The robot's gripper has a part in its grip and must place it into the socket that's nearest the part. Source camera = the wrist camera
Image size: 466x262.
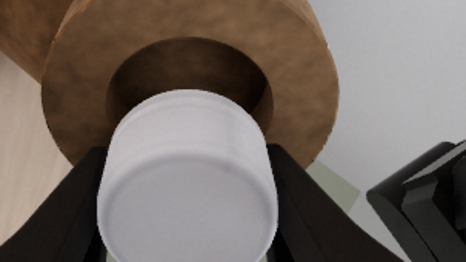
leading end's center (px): (188, 151)
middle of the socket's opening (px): (189, 109)
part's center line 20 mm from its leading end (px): (187, 219)
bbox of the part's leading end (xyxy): [113, 86, 262, 209]
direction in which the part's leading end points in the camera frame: [0.00, -0.39, 0.92]
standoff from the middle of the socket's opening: 2.5 mm
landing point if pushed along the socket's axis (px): (188, 143)
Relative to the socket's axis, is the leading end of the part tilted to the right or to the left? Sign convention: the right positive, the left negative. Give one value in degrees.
-0.7
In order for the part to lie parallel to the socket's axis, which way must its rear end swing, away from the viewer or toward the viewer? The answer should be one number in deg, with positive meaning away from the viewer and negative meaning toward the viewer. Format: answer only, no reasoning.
5.9
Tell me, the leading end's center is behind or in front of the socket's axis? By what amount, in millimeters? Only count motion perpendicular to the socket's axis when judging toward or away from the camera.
behind, 8.9 mm
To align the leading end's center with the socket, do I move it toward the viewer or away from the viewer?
toward
